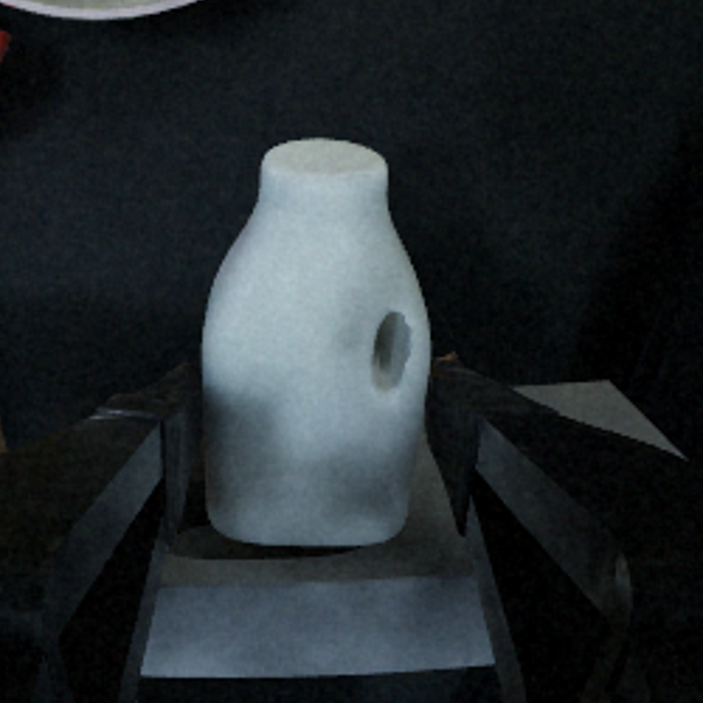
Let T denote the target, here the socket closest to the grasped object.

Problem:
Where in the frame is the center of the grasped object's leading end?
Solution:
(306,496)
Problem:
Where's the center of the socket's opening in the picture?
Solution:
(263,515)
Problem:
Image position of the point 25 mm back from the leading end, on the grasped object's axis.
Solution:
(312,396)
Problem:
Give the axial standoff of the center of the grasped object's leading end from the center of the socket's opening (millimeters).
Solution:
4.8
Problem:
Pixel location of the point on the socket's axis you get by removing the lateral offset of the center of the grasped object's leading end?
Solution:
(262,494)
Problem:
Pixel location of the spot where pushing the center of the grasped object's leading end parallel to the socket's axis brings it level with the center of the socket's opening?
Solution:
(307,516)
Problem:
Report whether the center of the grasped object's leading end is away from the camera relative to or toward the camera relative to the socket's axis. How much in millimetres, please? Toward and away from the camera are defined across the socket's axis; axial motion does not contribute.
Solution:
1.5 mm toward
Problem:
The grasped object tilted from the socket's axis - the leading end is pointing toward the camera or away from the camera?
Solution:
away
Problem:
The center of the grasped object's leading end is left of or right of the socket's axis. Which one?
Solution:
right
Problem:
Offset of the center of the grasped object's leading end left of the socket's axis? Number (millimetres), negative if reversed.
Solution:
-8.8
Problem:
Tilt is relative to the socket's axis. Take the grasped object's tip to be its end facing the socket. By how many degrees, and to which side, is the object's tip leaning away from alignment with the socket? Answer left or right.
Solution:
3 degrees, left
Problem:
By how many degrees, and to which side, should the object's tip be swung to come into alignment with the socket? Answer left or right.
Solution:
3 degrees, right
